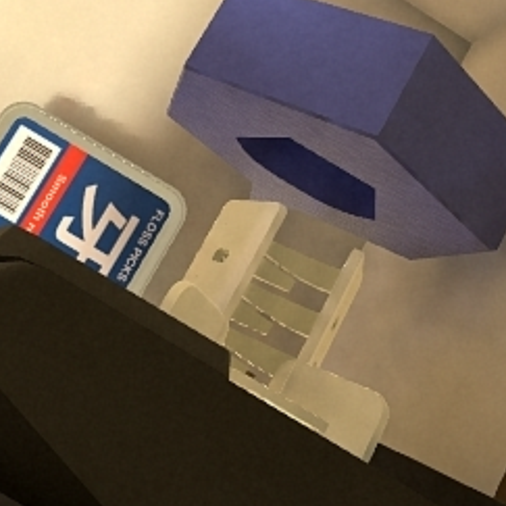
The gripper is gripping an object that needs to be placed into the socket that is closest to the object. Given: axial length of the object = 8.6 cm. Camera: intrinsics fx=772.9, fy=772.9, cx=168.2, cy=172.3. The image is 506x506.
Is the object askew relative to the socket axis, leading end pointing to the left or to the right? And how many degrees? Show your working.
Leading end at (301, 235)
20 mm back along its center line: (257, 319)
If it were straight, that would be at (255, 319)
The difference has a component of 1.6 px to the right
At about 5.02 px/mm, that's 1.6 / 5.02 = 0.3 mm
Its back end leans asin(0.3 / 20) = 1° that way, so its leading end points to the left
=> Left, 1 degree
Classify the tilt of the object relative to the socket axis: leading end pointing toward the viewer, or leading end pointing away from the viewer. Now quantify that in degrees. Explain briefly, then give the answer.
If it were straight, the object would be seen about 79° from end-on
It's seen about 75° from end-on
Its back end leans 79 - 75 = 4° toward the viewer, so its leading end points away from the viewer
=> Away, 4 degrees
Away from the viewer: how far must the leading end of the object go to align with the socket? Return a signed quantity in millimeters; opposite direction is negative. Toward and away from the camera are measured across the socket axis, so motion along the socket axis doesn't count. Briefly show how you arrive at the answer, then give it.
Leading end at (301, 235), socket at (310, 175)
Gap along the axis ≈ 12.1 mm
Pushed straight in, it lands at (328, 185)
Its miss has a component of 0.5 px away from the viewer
Scale that way ≈ 1.25 px/mm
Offset = 0.5 / 1.25 = 0.4 mm
=> -0.4
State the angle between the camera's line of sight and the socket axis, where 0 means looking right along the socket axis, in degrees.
75 degrees
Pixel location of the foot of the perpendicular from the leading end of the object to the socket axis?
(283, 224)
